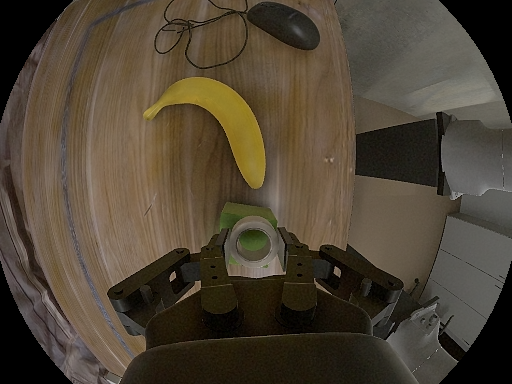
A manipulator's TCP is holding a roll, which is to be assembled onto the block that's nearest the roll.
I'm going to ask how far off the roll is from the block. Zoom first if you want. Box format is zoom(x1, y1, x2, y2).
zoom(190, 170, 310, 290)
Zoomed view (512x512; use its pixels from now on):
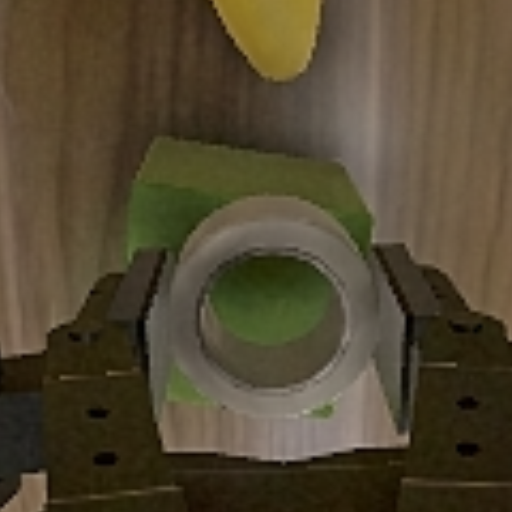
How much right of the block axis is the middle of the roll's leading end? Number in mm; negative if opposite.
7
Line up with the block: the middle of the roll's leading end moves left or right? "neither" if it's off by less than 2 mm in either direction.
left
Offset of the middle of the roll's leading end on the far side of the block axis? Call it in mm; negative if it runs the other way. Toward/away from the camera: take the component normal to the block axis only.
-11
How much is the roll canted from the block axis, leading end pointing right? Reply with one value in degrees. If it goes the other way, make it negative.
1
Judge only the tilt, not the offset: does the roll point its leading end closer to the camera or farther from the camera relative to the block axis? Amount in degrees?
farther, 6°
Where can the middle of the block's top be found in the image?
[237, 311]
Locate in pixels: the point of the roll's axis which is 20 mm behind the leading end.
[272, 317]
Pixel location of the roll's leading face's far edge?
[274, 372]
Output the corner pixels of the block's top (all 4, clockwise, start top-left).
[131, 181], [377, 217], [333, 421], [109, 393]
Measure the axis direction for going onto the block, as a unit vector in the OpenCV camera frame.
[-0.06, -0.15, 0.99]
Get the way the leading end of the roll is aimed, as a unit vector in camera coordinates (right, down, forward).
[-0.04, -0.05, 1.00]
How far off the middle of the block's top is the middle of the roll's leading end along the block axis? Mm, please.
12 mm
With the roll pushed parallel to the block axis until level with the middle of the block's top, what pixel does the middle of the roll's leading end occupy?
[267, 265]
